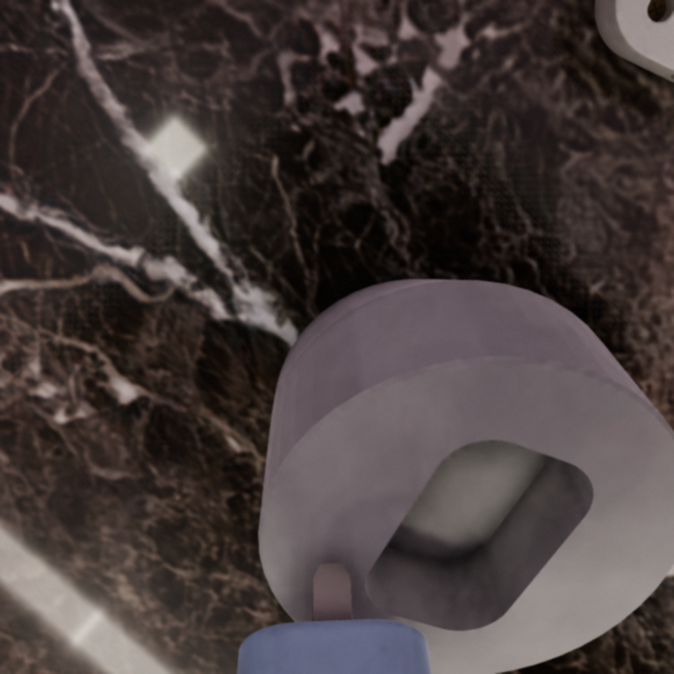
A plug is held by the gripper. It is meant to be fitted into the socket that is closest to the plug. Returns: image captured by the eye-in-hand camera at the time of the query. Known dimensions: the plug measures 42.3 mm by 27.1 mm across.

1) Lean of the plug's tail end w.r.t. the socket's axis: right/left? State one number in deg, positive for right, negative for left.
-1
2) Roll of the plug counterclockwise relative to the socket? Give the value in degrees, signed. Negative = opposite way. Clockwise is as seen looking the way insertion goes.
25
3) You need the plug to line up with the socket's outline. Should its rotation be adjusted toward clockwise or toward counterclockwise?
It should be adjusted toward clockwise.
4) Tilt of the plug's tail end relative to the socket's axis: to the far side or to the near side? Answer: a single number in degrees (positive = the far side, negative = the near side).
13
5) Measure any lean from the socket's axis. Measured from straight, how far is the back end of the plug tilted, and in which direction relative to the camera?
13°, away from the camera
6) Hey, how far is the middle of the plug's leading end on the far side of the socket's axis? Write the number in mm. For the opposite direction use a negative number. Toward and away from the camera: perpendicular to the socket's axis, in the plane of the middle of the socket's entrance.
1.3
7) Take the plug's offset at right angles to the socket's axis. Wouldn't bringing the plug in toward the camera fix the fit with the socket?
Yes
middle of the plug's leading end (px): [331, 583]
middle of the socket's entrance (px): [474, 544]
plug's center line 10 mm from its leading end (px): [333, 641]
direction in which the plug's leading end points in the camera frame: [-0.04, -0.66, 0.75]
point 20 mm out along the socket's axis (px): [503, 646]
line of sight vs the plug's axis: 63°
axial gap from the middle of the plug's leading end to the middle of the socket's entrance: 3.3 mm
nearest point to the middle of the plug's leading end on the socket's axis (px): [478, 559]
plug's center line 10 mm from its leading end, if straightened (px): [332, 633]
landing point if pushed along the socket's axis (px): [331, 568]
